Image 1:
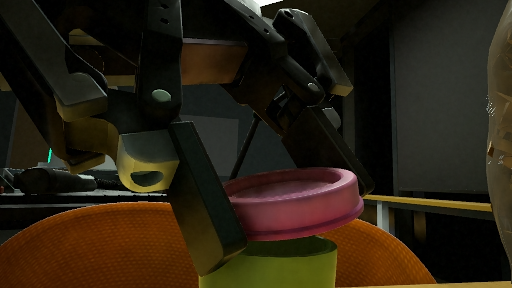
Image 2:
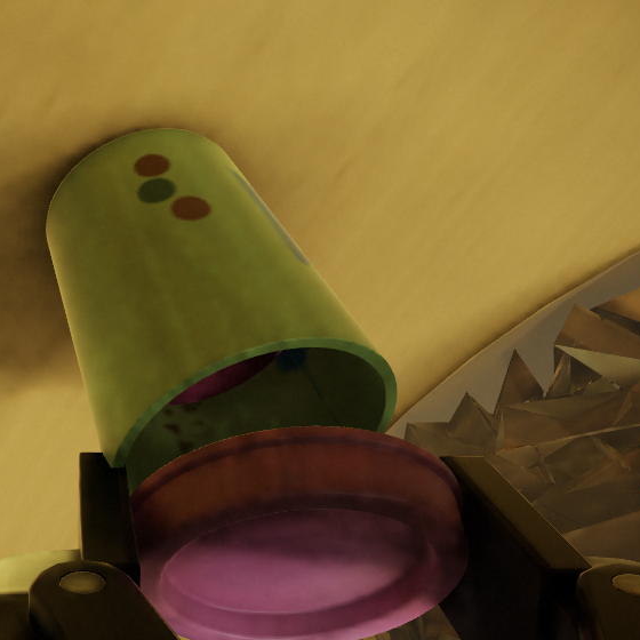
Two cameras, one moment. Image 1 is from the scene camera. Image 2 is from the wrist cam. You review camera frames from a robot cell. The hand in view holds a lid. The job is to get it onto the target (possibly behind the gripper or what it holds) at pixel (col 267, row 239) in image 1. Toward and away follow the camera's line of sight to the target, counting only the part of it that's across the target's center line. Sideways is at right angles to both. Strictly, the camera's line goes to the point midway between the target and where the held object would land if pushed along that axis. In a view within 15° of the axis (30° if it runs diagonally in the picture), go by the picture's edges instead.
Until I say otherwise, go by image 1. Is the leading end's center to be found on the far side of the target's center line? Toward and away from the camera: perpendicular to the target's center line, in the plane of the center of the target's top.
no
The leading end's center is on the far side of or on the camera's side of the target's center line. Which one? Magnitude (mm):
3.6 mm to the camera's side
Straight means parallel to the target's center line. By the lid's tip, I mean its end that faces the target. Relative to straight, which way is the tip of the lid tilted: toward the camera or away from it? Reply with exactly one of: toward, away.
away
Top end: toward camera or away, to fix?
away
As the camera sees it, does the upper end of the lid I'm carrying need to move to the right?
Yes
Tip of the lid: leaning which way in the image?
Right
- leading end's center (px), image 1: [283, 209]
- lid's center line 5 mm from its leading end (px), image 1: [281, 194]
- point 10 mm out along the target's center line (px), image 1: [268, 208]
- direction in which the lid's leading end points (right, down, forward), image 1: [0.14, 0.99, 0.05]
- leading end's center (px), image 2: [287, 522]
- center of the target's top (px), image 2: [256, 445]
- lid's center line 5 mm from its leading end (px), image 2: [292, 553]
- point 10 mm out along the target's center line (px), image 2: [282, 499]
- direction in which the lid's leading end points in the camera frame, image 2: [-0.01, -0.75, 0.66]
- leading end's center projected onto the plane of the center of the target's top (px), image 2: [260, 466]
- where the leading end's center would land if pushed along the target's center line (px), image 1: [282, 242]
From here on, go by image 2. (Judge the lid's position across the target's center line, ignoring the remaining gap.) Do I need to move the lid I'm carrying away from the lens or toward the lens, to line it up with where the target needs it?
I need to move it toward the lens.
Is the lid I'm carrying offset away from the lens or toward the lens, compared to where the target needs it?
It's offset away from the lens.
